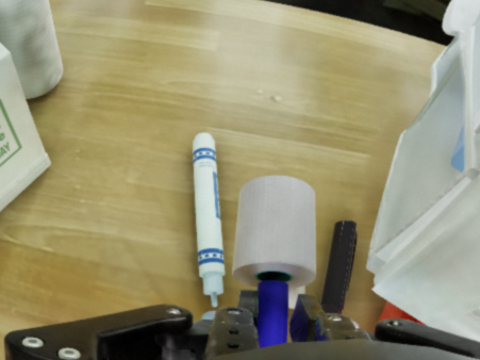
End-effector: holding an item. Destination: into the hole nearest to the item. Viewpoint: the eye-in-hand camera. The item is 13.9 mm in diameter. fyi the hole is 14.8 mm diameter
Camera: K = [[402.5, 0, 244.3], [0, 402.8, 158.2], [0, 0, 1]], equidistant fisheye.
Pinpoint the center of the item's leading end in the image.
x=273, y=284
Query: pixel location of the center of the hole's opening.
x=273, y=277
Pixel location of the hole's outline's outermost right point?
x=291, y=277
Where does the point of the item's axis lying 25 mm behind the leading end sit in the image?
x=270, y=340
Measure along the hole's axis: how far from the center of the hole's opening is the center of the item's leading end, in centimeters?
0.2 cm
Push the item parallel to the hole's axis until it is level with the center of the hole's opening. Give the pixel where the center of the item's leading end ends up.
x=273, y=279
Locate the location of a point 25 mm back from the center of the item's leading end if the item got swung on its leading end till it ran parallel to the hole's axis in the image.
x=270, y=340
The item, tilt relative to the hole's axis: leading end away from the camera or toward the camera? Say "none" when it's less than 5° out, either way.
none
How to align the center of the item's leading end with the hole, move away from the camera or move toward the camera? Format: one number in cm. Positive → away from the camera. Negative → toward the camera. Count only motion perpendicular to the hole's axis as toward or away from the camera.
-0.3
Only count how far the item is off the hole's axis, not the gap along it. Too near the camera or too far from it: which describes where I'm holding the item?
Too far from it.
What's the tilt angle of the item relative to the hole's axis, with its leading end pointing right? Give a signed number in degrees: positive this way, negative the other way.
0
